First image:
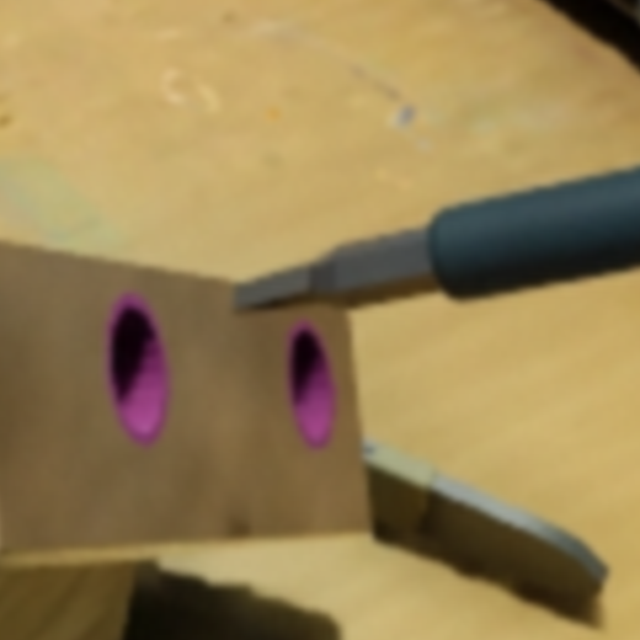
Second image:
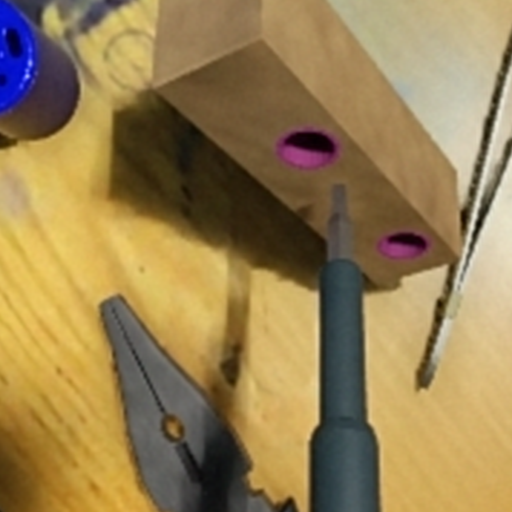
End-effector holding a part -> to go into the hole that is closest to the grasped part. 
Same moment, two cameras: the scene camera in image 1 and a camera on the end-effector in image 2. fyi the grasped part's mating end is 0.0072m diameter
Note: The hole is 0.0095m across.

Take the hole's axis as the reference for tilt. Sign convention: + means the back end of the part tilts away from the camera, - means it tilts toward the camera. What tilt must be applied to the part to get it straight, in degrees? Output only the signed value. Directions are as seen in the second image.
+4

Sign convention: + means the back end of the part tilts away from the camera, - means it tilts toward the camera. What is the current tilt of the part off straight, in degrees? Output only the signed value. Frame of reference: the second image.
-4

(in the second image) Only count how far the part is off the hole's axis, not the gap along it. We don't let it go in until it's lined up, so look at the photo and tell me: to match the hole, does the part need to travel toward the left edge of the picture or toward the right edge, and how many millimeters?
Toward the left edge, 5.3 mm
